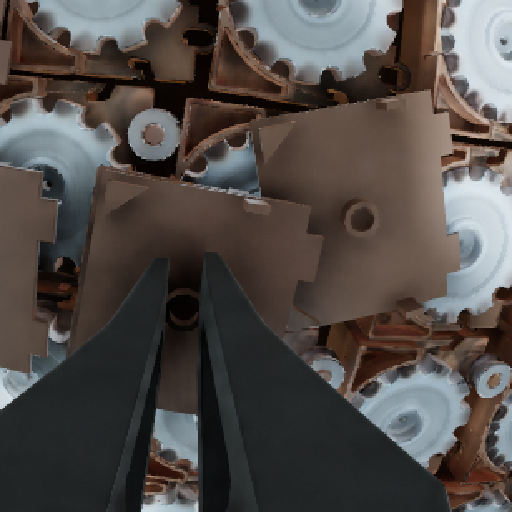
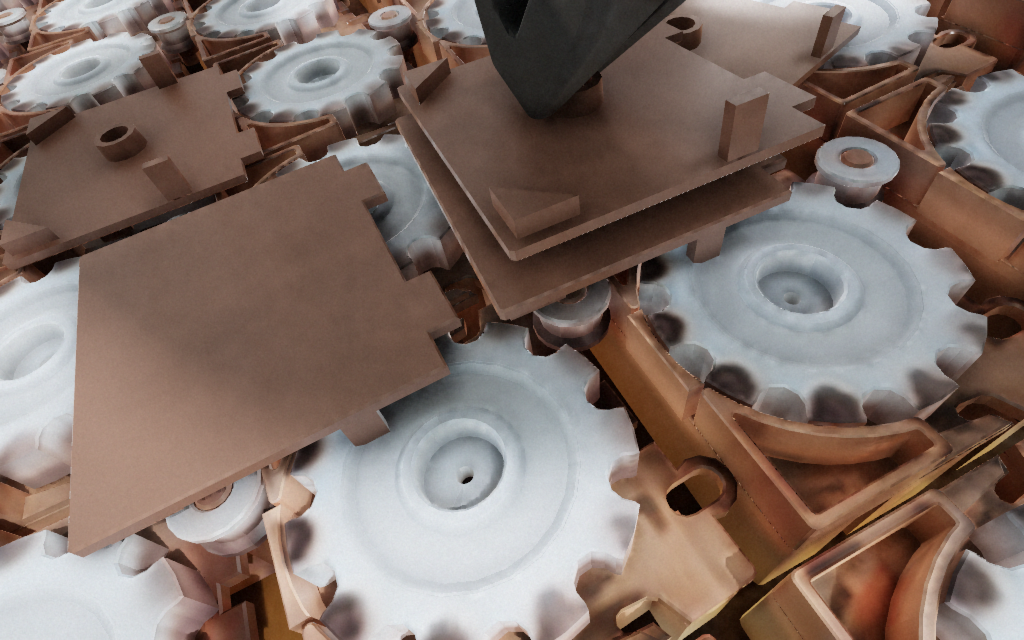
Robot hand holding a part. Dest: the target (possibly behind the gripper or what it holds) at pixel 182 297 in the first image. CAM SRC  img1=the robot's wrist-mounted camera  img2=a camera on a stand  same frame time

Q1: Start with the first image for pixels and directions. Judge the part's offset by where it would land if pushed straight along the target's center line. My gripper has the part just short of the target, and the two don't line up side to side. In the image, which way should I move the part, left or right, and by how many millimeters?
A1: Left, 2.9 mm
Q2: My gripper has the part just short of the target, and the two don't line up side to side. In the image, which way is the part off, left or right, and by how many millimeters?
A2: Right, 2.9 mm
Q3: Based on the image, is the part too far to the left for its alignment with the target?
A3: No
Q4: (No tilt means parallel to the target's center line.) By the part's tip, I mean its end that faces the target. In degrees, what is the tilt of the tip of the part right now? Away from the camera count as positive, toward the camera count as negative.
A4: +4°
